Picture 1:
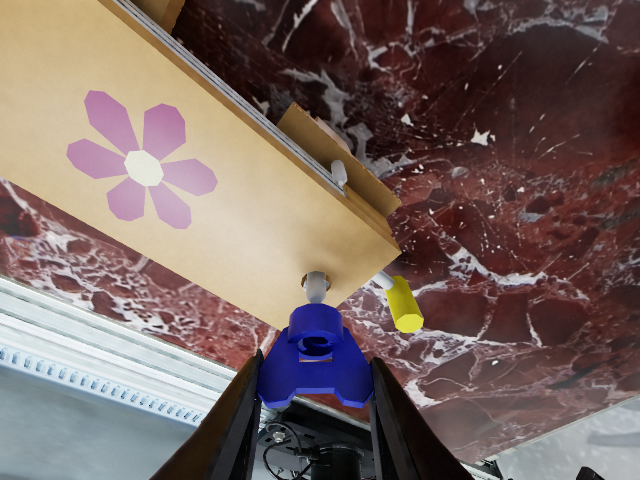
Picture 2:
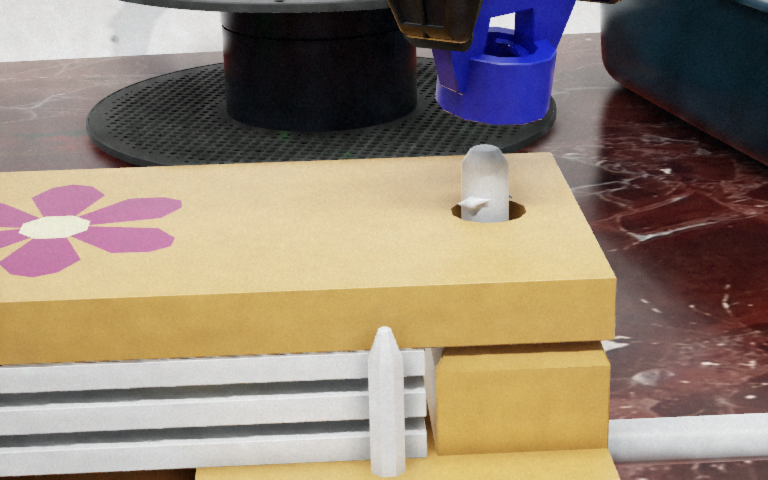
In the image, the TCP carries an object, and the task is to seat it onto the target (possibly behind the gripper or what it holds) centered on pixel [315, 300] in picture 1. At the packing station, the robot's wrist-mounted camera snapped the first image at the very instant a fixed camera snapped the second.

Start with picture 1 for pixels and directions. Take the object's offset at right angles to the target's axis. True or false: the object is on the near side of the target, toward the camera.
False
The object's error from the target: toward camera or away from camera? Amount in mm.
Away from camera, 1.8 mm.
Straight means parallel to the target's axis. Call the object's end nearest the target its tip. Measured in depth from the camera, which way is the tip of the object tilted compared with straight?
Toward the camera
